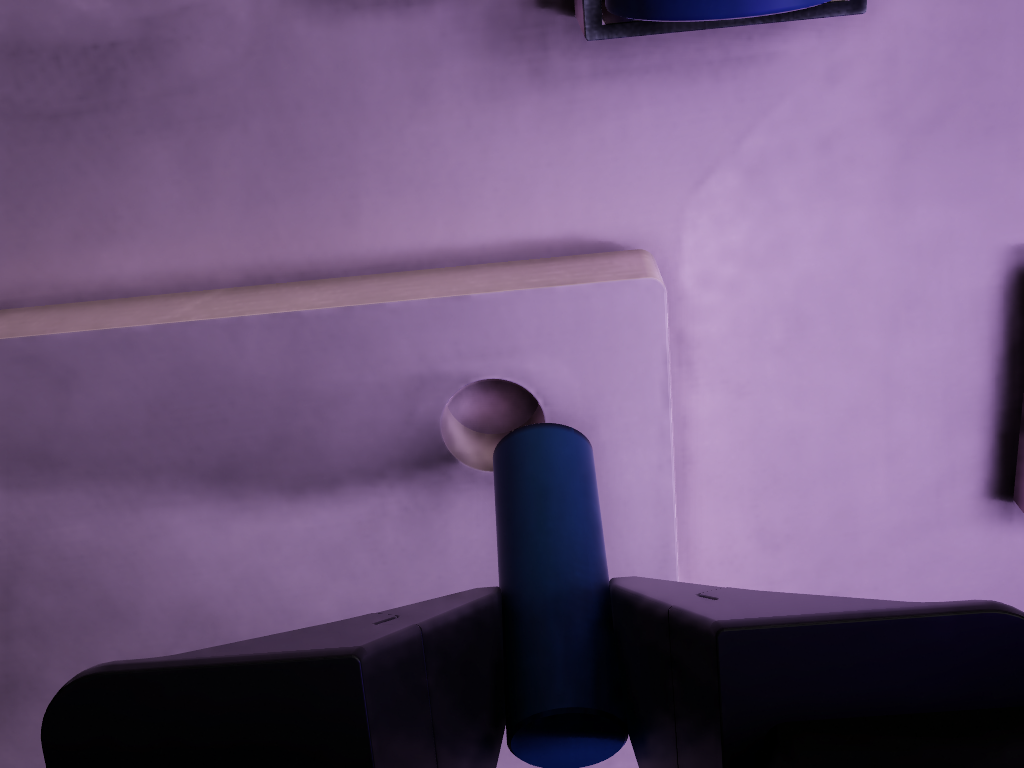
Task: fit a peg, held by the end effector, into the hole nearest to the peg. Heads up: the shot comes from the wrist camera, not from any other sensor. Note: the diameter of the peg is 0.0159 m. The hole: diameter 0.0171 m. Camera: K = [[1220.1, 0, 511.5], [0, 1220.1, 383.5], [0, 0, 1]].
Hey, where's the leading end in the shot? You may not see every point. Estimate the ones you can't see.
(542, 454)
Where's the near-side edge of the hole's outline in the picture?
(490, 379)
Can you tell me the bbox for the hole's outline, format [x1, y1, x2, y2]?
[441, 379, 544, 471]
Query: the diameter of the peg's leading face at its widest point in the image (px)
100 px
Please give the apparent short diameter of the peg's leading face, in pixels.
66 px
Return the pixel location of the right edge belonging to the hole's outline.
(544, 423)
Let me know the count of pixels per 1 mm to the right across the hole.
6.0
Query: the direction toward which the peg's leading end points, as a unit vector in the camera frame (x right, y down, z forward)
[-0.05, -0.71, 0.70]
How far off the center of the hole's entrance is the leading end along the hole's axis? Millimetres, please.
11.7 mm
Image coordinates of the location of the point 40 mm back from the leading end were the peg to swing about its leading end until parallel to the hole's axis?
(555, 603)
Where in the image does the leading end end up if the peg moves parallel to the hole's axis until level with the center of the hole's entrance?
(539, 420)
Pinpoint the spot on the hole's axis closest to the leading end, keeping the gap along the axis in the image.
(493, 460)
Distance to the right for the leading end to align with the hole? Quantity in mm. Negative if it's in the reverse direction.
-7.9
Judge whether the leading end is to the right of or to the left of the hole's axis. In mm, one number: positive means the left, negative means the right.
-7.9
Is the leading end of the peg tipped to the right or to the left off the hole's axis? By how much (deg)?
left, 1°
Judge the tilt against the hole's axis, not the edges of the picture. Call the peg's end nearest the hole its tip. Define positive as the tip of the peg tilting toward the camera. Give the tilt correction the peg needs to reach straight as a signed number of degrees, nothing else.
-20
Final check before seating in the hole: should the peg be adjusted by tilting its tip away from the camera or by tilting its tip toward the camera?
It should be adjusted by tilting its tip 20° away from the camera.
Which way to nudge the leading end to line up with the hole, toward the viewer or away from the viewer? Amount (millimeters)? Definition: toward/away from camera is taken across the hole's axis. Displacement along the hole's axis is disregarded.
away, 0.6 mm
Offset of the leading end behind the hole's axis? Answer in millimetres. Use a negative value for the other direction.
-0.6
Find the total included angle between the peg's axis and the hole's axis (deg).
20°
